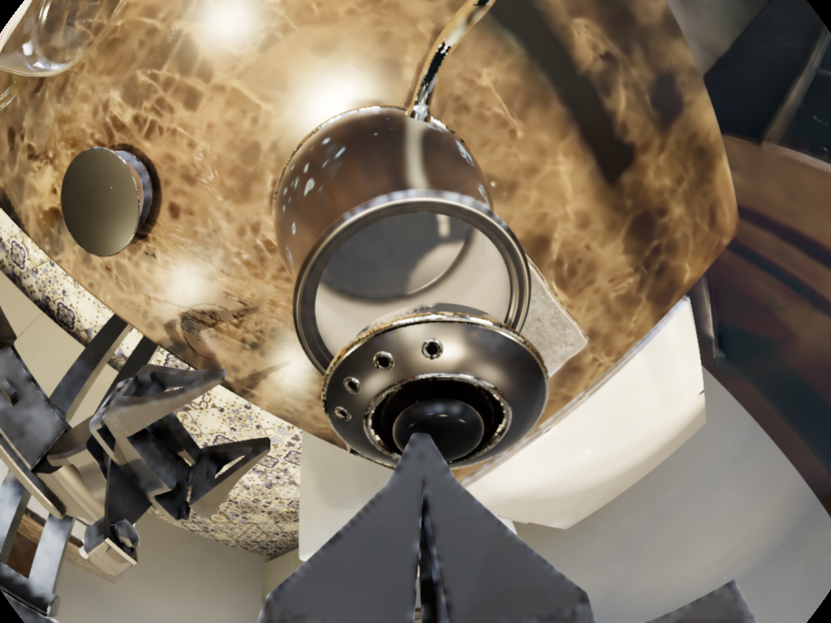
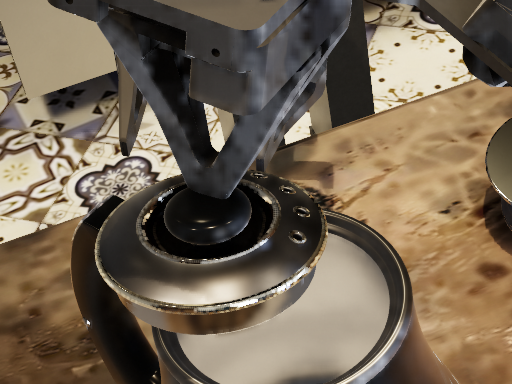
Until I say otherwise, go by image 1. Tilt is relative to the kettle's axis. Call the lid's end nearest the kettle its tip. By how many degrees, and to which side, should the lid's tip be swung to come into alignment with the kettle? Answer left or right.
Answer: 10 degrees, left

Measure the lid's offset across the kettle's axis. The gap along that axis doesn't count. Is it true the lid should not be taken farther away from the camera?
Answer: Yes
